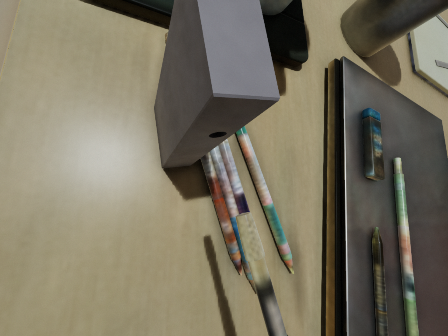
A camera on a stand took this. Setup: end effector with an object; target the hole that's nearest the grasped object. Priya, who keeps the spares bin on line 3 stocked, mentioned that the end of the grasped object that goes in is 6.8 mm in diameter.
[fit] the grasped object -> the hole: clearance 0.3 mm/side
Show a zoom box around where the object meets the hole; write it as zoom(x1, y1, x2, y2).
zoom(110, 70, 340, 300)
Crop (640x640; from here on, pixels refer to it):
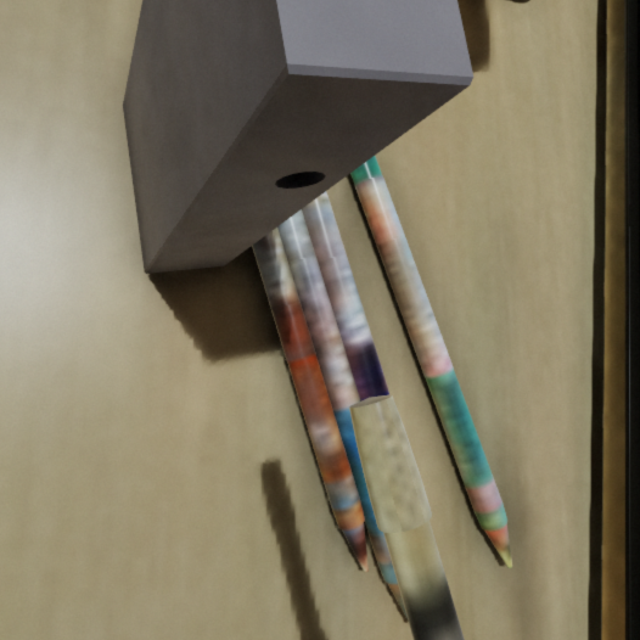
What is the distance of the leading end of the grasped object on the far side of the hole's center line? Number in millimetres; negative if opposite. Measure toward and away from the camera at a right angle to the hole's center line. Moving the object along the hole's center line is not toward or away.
-6.2
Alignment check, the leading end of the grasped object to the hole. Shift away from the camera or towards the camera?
away
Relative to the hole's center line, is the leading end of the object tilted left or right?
left
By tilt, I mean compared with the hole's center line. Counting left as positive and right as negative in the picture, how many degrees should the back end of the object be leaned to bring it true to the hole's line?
6°
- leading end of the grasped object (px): (369, 397)
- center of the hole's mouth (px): (300, 180)
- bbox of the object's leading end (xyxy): [347, 390, 391, 404]
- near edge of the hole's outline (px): (298, 172)
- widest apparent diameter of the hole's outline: 51 px
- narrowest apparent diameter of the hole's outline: 15 px
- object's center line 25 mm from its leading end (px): (428, 603)
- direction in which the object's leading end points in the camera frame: [-0.27, -0.95, 0.13]
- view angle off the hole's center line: 73°
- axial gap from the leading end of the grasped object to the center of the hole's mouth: 31.0 mm
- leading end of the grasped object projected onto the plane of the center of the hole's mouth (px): (328, 161)
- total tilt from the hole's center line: 6°
